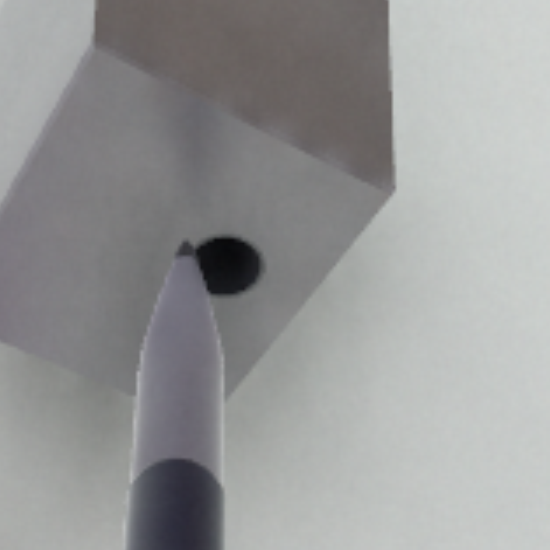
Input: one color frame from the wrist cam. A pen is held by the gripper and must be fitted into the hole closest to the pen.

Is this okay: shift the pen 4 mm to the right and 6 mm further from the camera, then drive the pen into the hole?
No. Swing the pen's rear end 11.0 degrees further from the camera, pivoting on its leading end. Then make that move, and push it straight in.
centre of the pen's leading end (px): [186, 242]
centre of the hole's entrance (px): [224, 266]
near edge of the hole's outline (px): [226, 237]
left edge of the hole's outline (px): [188, 266]
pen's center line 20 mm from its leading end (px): [181, 356]
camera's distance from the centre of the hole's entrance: 19.7 cm
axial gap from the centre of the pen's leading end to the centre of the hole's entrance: 3 mm
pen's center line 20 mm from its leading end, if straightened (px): [180, 388]
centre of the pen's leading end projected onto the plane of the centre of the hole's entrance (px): [187, 222]
